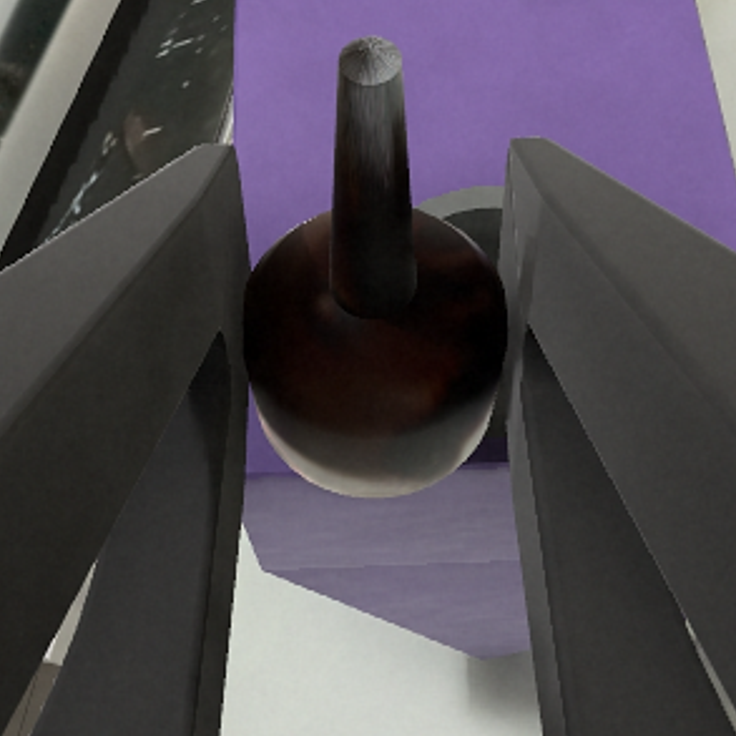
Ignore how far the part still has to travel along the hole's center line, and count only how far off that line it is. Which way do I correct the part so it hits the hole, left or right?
right
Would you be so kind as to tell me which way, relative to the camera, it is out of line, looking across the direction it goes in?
Toward the camera
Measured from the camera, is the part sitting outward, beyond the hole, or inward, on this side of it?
Inward
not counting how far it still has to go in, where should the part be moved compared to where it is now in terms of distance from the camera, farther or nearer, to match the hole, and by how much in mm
farther, 13.0 mm
